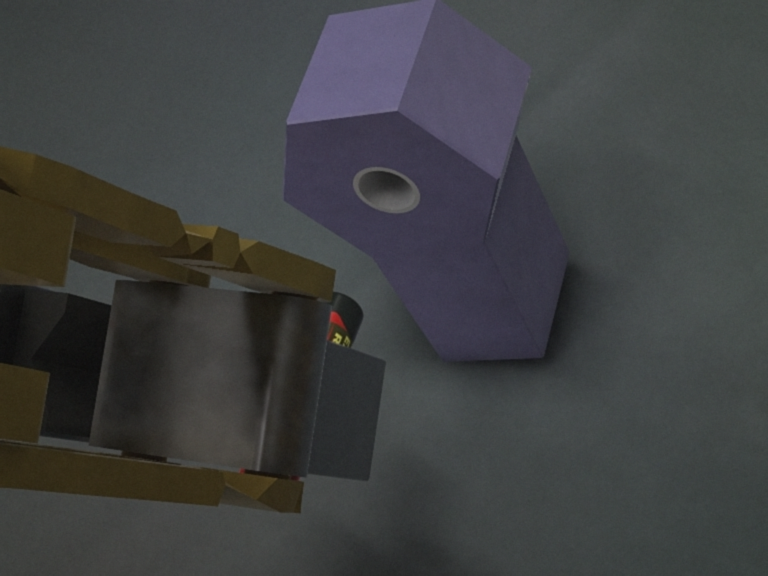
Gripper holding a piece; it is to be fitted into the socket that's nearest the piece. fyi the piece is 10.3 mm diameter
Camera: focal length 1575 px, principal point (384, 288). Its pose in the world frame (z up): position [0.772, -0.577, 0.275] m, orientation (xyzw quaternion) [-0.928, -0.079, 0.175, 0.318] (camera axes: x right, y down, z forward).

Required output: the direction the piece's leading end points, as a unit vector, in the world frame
[0.00, 1.00, -0.09]
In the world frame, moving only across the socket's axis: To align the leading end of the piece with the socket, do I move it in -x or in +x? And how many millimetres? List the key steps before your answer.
Move right ≈ 1.3 mm, along [0.88, 0.00, -0.48]
Move away from the camera ≈ -7.9 mm, along [-0.48, 0.00, -0.88]
x: 1.3 × 0.88 + -7.9 × -0.48 = 4.9 mm
So: +x, 4.9 mm
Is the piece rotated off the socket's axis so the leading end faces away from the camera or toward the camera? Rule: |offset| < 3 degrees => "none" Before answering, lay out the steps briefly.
Leading end at (340, 304)
10 mm back along its center line: (324, 343)
If it were straight, that would be at (325, 346)
The difference has a component of 2.2 px toward the camera
At about 2.78 px/mm, that's 2.2 / 2.78 = 0.8 mm
Its rear end leans asin(0.8 / 10) = 5° that way, so its leading end points away from the camera
So: Away
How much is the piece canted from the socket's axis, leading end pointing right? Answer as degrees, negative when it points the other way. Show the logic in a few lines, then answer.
Leading end at (340, 304)
10 mm back along its center line: (324, 343)
If it were straight, that would be at (325, 346)
The difference has a component of 2.5 px left
At about 5.3 px/mm, that's 2.5 / 5.3 = 0.5 mm
Its rear end leans asin(0.5 / 10) = 3° that way, so its leading end points right
So: 3
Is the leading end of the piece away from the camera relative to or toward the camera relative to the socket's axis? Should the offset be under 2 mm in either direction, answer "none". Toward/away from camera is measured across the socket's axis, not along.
Away
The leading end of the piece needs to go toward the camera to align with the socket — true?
Yes
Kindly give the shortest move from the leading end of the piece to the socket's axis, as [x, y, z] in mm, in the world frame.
[4.8, 0.0, 6.3]
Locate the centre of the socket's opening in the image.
(386, 190)
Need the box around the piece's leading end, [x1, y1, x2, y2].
[315, 286, 365, 322]
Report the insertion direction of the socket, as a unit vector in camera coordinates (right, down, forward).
[0.26, -0.79, 0.56]
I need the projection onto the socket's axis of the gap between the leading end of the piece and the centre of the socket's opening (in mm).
23.7 mm
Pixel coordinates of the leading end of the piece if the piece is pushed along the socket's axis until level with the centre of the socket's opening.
(372, 211)
